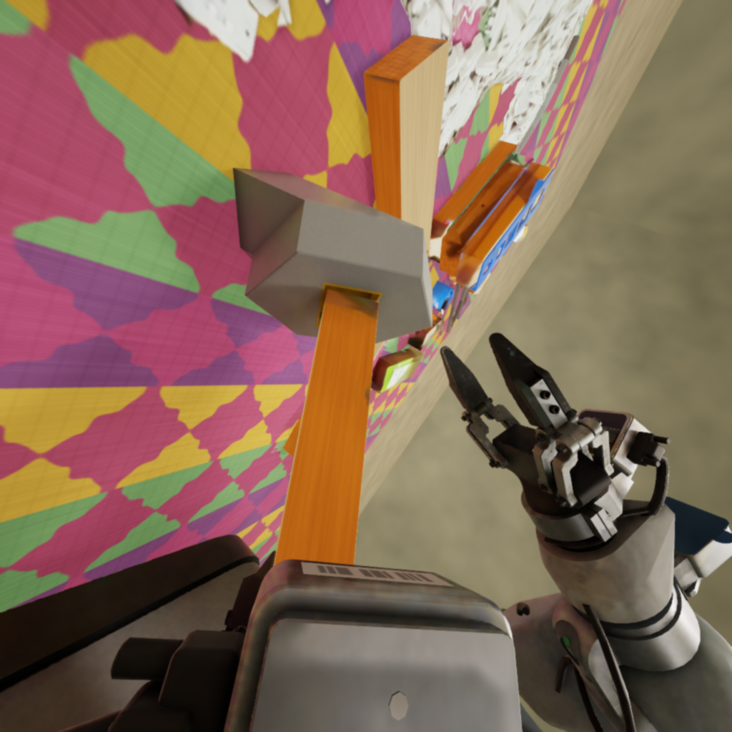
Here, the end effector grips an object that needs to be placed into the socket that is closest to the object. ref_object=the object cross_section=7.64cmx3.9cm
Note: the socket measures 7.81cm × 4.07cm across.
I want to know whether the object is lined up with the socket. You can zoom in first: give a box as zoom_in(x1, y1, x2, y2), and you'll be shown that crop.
zoom_in(190, 250, 580, 640)
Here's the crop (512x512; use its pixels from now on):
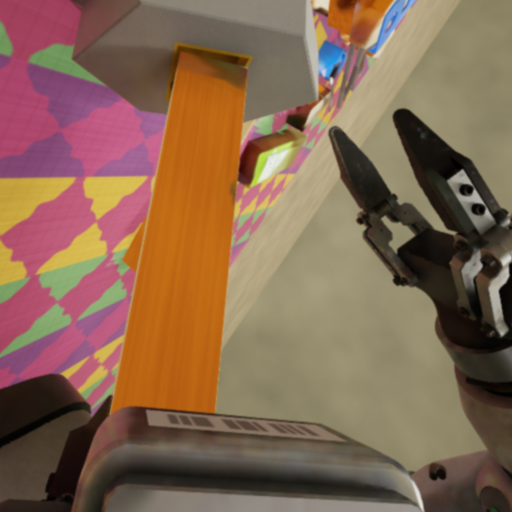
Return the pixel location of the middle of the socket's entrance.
(202, 82)
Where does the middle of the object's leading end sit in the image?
(202, 93)
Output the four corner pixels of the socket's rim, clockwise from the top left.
(177, 45), (249, 58), (221, 108), (167, 100)
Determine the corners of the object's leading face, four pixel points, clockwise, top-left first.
(180, 49), (248, 66), (219, 126), (167, 115)
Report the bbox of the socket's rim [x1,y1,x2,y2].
[167, 45, 249, 108]
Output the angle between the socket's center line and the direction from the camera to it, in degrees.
64.0°
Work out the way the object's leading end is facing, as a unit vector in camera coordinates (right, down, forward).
[0.10, -0.90, 0.43]
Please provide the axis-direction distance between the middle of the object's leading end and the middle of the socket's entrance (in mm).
8 mm
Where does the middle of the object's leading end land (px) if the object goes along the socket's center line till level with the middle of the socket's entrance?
(203, 82)
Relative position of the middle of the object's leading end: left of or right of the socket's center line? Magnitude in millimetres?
Right, 1 mm
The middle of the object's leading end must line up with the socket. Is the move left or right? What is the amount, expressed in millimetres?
Left, 1 mm
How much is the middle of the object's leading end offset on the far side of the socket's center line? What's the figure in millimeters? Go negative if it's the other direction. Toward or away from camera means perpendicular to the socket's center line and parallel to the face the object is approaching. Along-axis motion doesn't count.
0
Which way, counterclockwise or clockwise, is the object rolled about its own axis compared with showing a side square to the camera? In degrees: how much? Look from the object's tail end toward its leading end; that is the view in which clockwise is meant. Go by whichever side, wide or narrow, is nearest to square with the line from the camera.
Clockwise, 5.8°
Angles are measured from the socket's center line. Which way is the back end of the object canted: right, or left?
It's canted left.
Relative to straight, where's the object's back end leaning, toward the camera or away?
It's leaning toward the camera.
